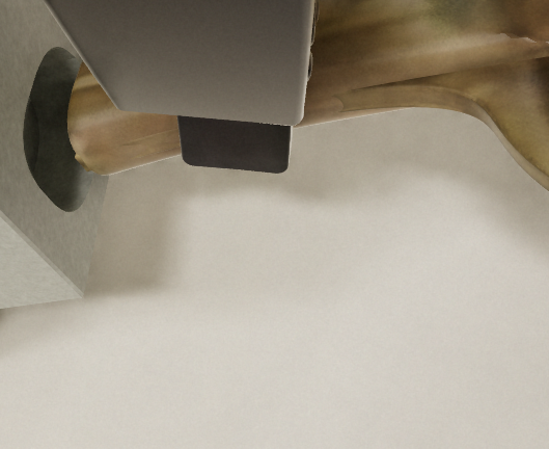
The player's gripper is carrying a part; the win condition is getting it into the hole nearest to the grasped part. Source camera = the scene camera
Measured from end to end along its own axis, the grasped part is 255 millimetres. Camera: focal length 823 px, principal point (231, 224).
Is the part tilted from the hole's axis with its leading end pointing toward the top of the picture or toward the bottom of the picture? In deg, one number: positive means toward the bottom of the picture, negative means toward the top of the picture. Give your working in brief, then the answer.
Leading end at (95, 109)
50 mm back along its center line: (301, 65)
If it were straight, that would be at (305, 62)
The difference has a component of 1.6 px toward the bottom of the picture
At about 4.94 px/mm, that's 1.6 / 4.94 = 0.3 mm
Its rear end leans asin(0.3 / 50) = 0° that way
Answer: 0

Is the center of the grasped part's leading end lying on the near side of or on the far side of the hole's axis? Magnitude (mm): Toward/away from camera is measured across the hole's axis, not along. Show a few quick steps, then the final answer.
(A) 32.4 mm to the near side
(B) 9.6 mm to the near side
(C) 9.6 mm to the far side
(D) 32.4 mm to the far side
Leading end at (95, 109), hole at (65, 127)
Gap along the axis ≈ 3.2 mm
Pushed straight in, it lands at (83, 112)
Its miss has a component of 21.2 px to the far side
Scale that way ≈ 2.2 px/mm
Offset = 21.2 / 2.2 = 9.6 mm
Answer: C

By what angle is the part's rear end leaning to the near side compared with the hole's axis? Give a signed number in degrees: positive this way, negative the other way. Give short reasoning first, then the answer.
If it were straight, the part would be seen about 62° from end-on
It's seen about 58° from end-on
Its rear end leans 62 - 58 = 4° to the near side, so its leading end points to the far side
Answer: 4
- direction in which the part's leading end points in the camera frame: [-0.91, 0.12, 0.41]
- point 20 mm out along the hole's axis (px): (147, 110)
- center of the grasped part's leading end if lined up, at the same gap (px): (78, 124)
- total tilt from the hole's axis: 4°
